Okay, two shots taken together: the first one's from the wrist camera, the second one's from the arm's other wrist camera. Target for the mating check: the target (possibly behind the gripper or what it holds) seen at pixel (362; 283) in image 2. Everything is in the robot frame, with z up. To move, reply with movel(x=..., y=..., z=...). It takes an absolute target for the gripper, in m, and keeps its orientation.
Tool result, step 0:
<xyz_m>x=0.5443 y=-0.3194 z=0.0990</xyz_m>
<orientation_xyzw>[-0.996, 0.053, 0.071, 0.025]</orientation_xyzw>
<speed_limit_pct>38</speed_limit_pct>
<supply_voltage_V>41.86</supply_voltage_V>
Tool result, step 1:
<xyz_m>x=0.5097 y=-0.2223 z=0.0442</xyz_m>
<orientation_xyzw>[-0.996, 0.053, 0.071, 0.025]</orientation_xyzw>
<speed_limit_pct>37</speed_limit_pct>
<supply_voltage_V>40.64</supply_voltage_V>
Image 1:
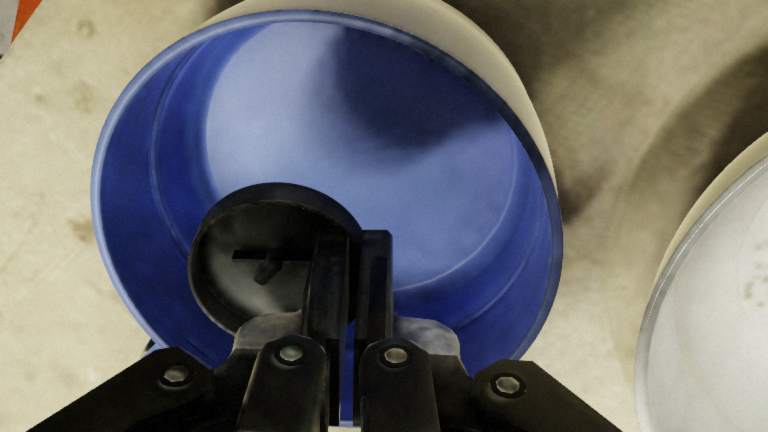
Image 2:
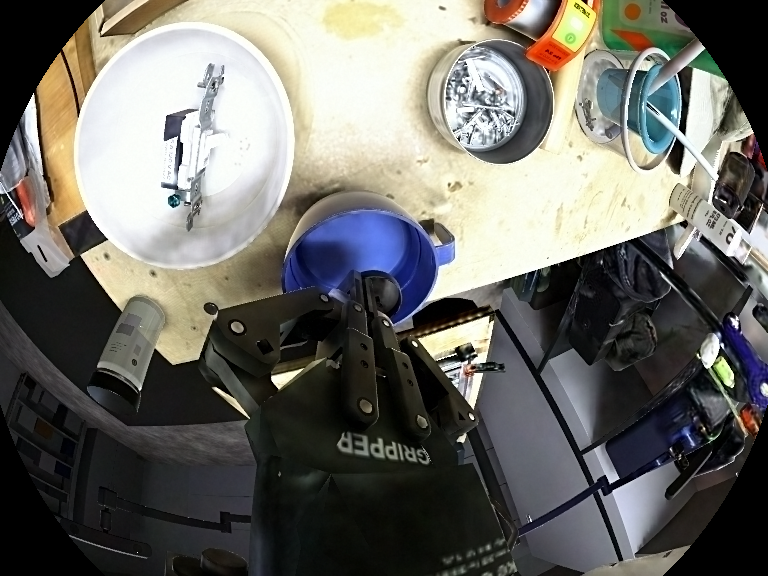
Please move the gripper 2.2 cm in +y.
movel(x=0.5097, y=-0.2003, z=0.0442)

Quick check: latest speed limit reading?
37%
